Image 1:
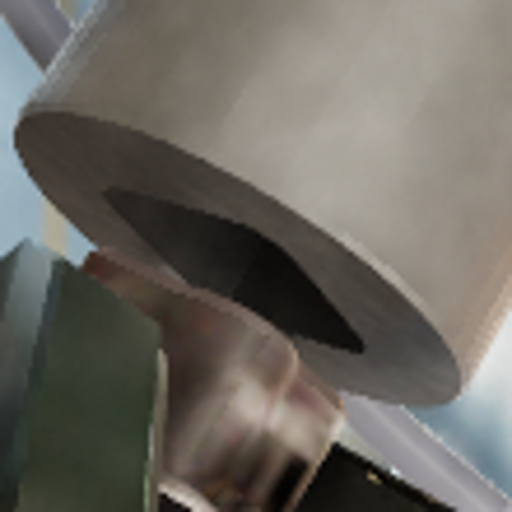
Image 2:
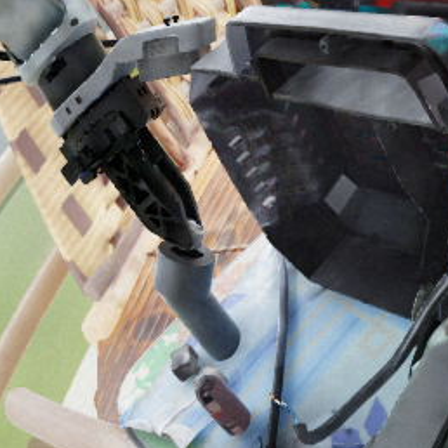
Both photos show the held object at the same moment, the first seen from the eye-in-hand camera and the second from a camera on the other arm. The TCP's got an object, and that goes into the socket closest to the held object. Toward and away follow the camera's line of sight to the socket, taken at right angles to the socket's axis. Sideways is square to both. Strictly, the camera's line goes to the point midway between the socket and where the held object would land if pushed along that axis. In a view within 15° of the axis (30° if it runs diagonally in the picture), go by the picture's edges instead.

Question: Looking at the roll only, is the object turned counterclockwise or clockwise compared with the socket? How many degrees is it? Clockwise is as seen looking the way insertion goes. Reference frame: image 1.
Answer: Clockwise, 6°
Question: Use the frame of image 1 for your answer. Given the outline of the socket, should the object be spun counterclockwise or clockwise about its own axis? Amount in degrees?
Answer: Counterclockwise, 6°
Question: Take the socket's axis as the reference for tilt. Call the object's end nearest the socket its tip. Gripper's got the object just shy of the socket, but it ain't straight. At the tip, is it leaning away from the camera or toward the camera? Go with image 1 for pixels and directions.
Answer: Toward
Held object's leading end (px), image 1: [225, 326]
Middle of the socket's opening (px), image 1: [234, 271]
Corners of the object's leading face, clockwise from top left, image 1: [77, 228], [272, 315], [366, 419], [187, 335]
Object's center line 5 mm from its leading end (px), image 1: [190, 382]
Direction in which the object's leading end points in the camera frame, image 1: [0.51, -0.84, 0.19]
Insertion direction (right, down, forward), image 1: [0.48, -0.84, 0.25]
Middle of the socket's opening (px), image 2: [186, 252]
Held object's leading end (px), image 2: [184, 243]
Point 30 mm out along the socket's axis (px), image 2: [194, 206]
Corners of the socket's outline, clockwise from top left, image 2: [167, 248], [187, 243], [206, 255], [186, 261]
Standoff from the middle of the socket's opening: 4.7 mm
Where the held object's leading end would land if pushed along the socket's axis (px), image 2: [183, 250]
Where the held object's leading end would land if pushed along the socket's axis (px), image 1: [256, 274]
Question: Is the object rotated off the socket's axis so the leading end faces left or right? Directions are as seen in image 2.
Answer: Left
